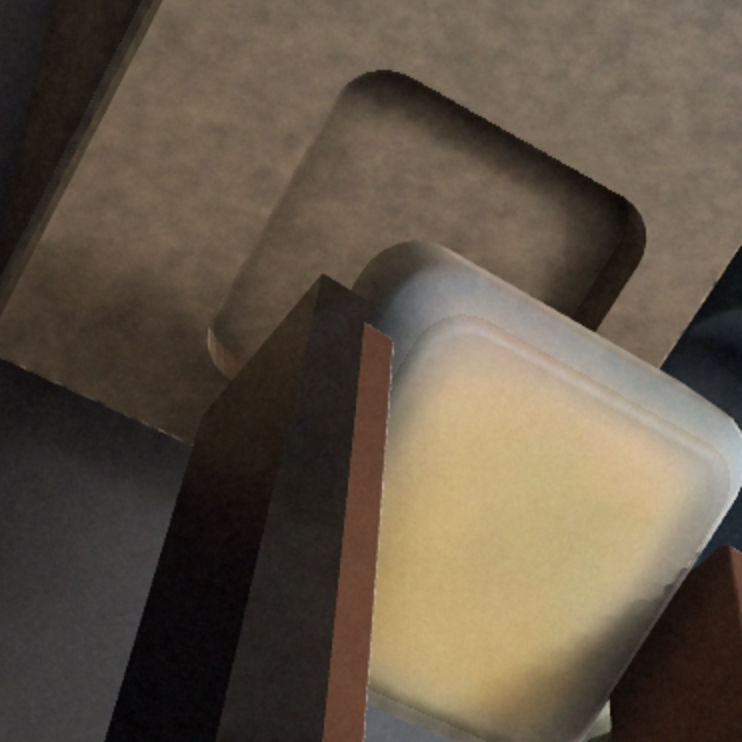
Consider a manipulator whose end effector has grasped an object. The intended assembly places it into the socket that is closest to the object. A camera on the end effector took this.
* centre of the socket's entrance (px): [428, 290]
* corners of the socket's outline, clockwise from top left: [363, 47], [666, 221], [485, 502], [188, 359]
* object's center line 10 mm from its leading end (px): [491, 533]
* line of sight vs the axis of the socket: 21°
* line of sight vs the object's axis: 24°
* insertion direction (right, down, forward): [-0.16, -0.43, 0.89]
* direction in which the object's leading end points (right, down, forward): [-0.27, -0.31, 0.91]
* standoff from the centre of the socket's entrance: 36 mm
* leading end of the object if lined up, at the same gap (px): [483, 436]
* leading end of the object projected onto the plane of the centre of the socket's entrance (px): [409, 336]

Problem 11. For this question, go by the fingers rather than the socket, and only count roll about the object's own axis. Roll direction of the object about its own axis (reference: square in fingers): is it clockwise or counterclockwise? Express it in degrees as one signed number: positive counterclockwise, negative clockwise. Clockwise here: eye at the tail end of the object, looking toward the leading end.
+3

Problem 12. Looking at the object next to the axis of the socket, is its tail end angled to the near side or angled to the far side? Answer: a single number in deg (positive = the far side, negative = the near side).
-4

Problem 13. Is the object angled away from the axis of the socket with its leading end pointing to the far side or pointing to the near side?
far side

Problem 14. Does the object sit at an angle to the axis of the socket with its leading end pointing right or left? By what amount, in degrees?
left, 8°

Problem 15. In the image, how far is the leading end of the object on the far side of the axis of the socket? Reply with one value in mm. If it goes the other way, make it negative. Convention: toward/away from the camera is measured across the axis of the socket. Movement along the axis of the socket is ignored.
+4

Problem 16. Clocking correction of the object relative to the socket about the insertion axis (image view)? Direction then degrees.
CCW 2 deg
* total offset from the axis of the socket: 5 mm
